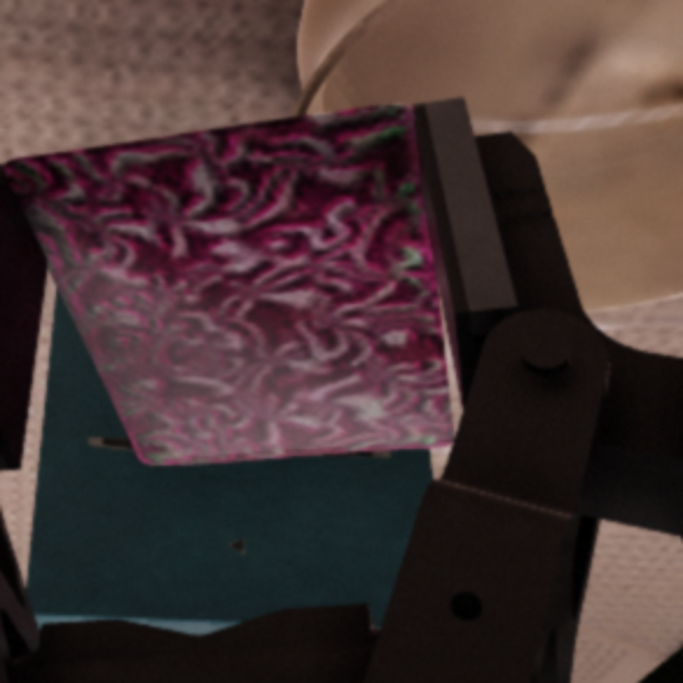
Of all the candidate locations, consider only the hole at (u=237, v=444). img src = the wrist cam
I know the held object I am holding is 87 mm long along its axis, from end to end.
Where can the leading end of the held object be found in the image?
(294, 456)

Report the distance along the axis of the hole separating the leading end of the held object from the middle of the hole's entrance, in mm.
39.0 mm

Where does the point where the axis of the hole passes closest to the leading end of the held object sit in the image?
(240, 355)

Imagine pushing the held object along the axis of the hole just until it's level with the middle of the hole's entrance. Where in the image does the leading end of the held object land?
(284, 537)

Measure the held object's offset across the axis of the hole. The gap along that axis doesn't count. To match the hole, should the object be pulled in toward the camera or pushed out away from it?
Pushed out

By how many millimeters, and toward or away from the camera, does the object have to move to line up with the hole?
19.4 mm away from the camera.

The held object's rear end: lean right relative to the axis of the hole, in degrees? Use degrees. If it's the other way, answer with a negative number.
-11.4

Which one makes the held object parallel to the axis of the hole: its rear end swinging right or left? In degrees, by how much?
right, 11.4°

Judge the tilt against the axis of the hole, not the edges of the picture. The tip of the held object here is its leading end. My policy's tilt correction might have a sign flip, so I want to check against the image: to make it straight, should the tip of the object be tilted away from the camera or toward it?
The tip should be tilted away from the camera.

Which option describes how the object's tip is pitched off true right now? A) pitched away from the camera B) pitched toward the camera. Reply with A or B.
B

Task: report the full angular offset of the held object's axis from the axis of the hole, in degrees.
11.8°
